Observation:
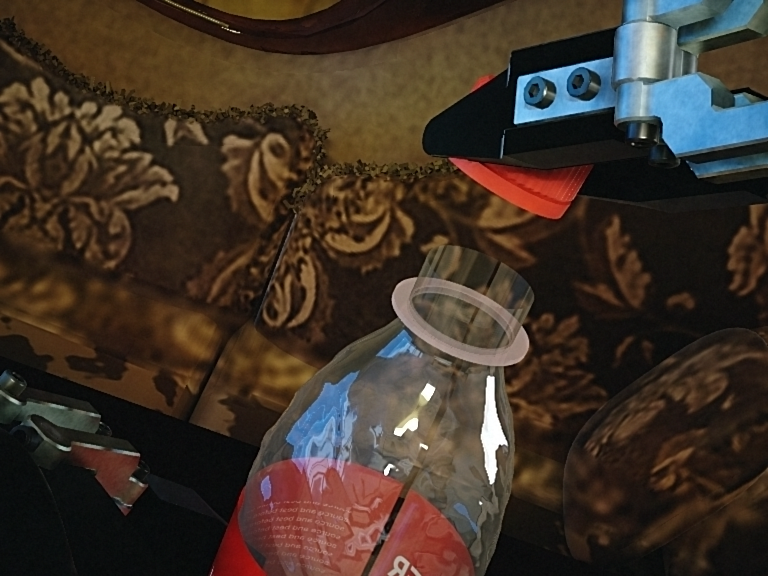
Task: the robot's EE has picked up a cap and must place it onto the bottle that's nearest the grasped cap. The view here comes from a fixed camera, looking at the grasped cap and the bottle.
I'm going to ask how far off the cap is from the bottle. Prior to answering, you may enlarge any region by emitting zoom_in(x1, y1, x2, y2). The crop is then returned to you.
zoom_in(260, 10, 650, 400)
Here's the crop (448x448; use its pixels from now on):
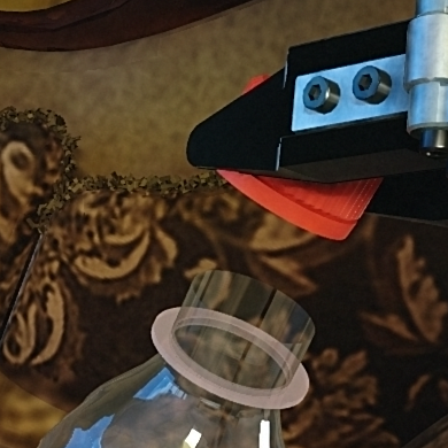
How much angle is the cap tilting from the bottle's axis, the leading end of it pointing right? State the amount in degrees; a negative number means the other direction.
-7
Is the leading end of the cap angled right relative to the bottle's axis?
No
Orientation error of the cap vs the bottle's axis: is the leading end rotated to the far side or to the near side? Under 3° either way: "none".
Near side
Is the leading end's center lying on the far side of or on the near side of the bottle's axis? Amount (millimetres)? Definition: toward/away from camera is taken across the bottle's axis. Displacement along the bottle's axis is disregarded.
Far side, 5.6 mm
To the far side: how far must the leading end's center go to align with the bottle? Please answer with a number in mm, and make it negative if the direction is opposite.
-5.6
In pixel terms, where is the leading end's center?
(276, 194)
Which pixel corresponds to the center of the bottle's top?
(232, 352)
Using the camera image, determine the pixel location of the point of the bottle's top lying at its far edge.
(246, 320)
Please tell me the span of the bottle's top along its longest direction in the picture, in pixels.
167 px
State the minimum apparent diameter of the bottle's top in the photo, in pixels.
73 px
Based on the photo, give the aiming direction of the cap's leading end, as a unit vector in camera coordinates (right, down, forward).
[-0.49, 0.81, 0.32]
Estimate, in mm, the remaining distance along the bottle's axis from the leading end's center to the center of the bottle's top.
31.0 mm
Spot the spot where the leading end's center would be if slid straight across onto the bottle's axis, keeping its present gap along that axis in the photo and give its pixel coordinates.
(295, 213)
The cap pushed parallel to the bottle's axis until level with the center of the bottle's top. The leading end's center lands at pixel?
(215, 330)
